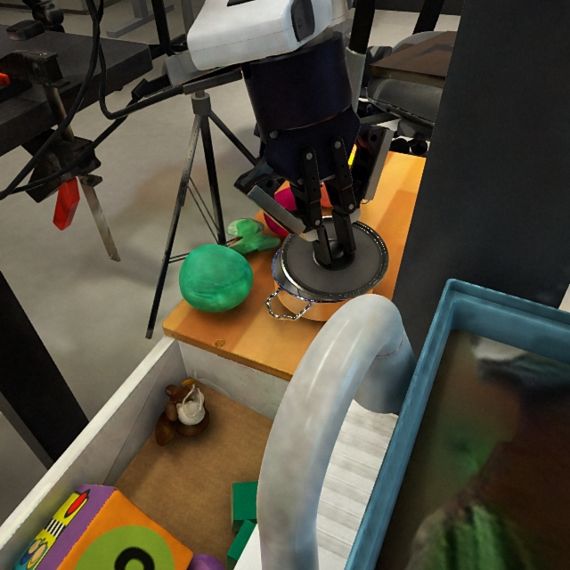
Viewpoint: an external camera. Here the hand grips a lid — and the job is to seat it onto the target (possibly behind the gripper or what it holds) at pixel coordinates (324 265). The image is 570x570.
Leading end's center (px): x=333, y=256
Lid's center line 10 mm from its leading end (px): x=334, y=249
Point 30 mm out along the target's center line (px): x=325, y=239
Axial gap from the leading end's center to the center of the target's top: 11.5 mm
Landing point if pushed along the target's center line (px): x=333, y=266
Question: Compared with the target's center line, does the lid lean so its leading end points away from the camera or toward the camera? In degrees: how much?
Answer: Away, 11°
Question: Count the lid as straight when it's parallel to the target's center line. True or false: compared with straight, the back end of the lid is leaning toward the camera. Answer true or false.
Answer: true
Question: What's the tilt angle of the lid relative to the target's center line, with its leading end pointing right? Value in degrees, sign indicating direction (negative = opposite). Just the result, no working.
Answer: -1
